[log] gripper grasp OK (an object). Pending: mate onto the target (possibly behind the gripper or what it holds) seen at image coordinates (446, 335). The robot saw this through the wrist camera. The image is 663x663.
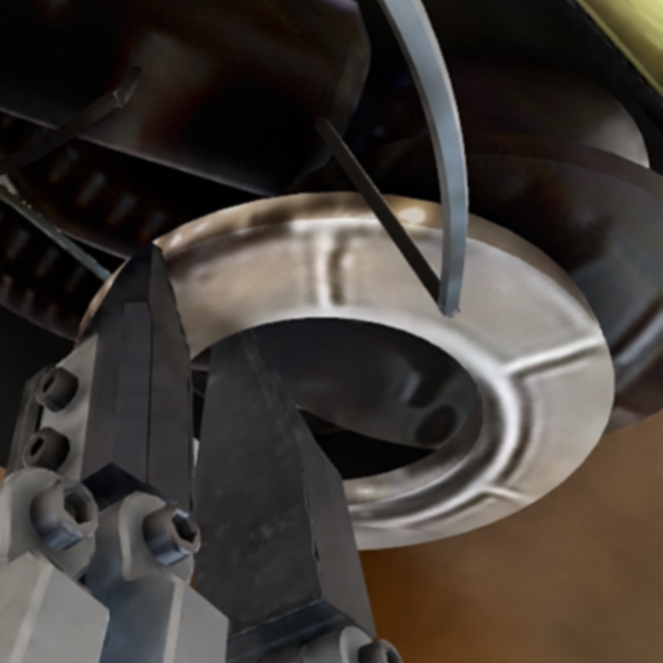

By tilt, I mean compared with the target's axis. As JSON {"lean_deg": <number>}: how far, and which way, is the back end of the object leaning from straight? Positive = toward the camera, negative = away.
{"lean_deg": 6}
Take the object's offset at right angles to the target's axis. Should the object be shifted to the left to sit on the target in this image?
No
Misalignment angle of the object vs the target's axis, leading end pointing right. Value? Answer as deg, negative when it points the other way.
-9
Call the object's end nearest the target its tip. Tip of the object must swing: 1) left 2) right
2
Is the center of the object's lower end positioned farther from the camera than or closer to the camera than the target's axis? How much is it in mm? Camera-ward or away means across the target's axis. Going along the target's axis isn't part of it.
10 mm farther
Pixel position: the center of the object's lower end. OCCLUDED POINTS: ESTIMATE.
(315, 399)
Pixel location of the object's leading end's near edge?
(316, 192)
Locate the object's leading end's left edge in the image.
(78, 396)
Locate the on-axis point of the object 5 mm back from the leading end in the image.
(316, 418)
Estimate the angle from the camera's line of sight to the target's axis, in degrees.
51
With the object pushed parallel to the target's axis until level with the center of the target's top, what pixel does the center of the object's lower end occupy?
(324, 351)
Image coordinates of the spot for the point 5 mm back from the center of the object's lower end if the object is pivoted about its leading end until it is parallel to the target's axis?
(312, 419)
